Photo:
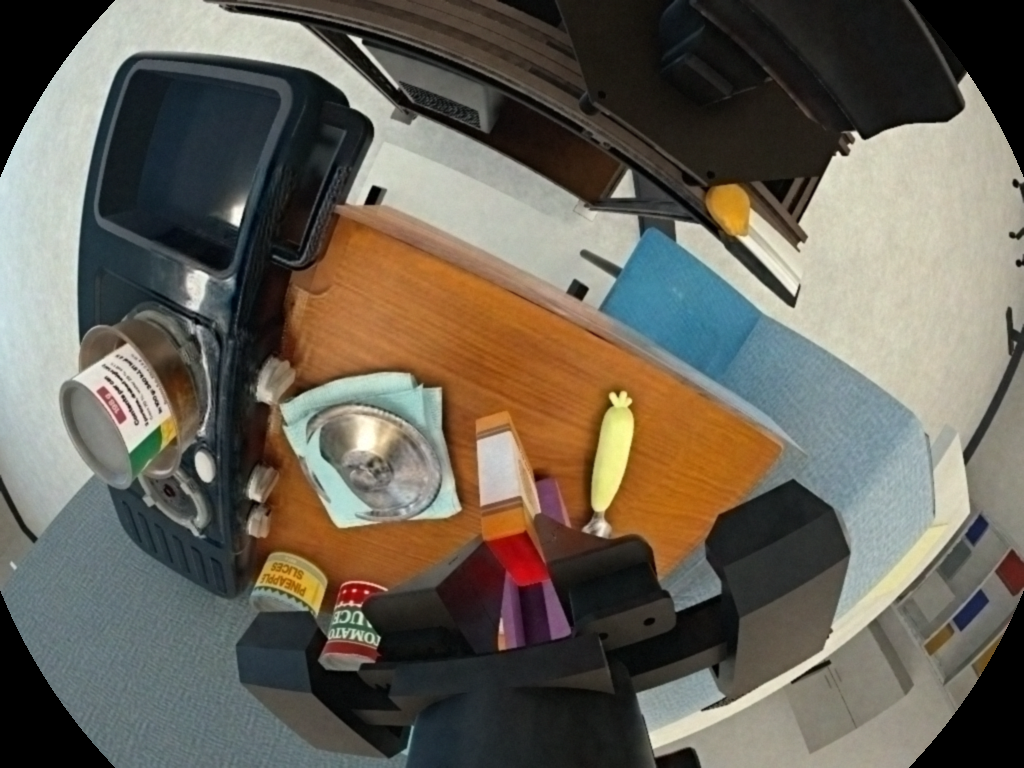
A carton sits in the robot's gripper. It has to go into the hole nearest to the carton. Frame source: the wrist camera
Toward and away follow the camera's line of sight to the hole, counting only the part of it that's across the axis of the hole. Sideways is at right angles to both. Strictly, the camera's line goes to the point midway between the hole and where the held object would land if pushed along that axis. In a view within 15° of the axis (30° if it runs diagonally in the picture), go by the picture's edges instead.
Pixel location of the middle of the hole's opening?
(526, 592)
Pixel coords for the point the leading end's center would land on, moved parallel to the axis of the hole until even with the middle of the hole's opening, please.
(540, 548)
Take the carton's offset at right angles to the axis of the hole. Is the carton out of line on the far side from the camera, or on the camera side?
On the far side from the camera, 20.2 mm.
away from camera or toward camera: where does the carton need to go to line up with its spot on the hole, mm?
toward camera, 20.2 mm
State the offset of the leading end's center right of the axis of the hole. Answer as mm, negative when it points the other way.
20.4
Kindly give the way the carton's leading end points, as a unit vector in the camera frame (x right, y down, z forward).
[0.30, 0.77, 0.57]
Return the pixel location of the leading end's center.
(526, 523)
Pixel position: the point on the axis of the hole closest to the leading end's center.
(510, 572)
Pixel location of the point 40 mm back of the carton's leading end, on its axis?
(502, 477)
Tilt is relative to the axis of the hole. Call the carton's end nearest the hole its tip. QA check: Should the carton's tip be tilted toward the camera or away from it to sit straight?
The tip should be tilted 3° away from the camera.
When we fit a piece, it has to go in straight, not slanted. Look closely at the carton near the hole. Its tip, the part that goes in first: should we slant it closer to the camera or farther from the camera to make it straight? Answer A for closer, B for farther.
B
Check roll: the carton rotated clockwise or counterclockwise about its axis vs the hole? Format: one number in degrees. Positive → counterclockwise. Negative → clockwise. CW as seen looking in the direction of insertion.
1
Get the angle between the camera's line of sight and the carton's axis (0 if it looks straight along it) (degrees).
35 deg
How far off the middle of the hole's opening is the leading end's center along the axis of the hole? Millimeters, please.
32.2 mm
